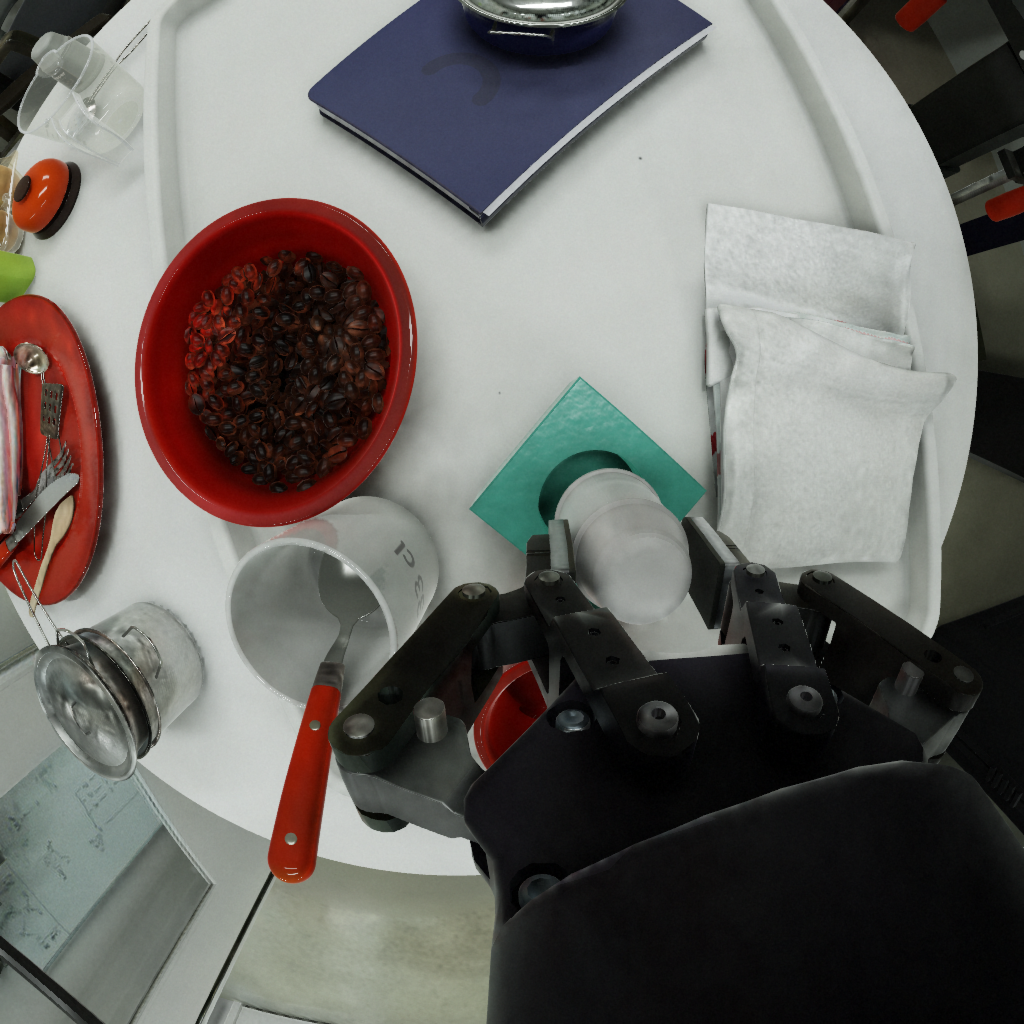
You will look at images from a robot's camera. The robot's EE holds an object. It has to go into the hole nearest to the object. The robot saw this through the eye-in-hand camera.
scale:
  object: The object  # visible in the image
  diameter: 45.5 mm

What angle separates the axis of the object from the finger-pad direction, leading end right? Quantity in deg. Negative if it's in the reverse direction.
1
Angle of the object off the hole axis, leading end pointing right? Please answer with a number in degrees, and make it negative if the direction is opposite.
1
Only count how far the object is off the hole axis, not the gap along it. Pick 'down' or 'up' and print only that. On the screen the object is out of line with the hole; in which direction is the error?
down
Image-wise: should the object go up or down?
Up
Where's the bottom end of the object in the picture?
(609, 523)
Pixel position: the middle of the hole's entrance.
(595, 507)
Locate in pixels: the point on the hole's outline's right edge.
(650, 507)
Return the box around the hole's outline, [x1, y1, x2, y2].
[538, 450, 650, 561]
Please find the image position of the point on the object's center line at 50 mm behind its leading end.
(631, 558)
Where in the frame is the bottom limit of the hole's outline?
(593, 561)
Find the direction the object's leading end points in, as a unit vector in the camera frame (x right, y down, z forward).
[0.04, -0.20, 0.98]
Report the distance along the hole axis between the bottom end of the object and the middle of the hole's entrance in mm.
Can't tell exactly from nearly end-on: roughly 15 to 39 mm. A look from the side would help.
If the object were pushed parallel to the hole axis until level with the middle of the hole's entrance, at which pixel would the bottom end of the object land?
(602, 512)
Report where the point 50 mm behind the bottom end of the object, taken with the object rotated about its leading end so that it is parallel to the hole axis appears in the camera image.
(634, 558)
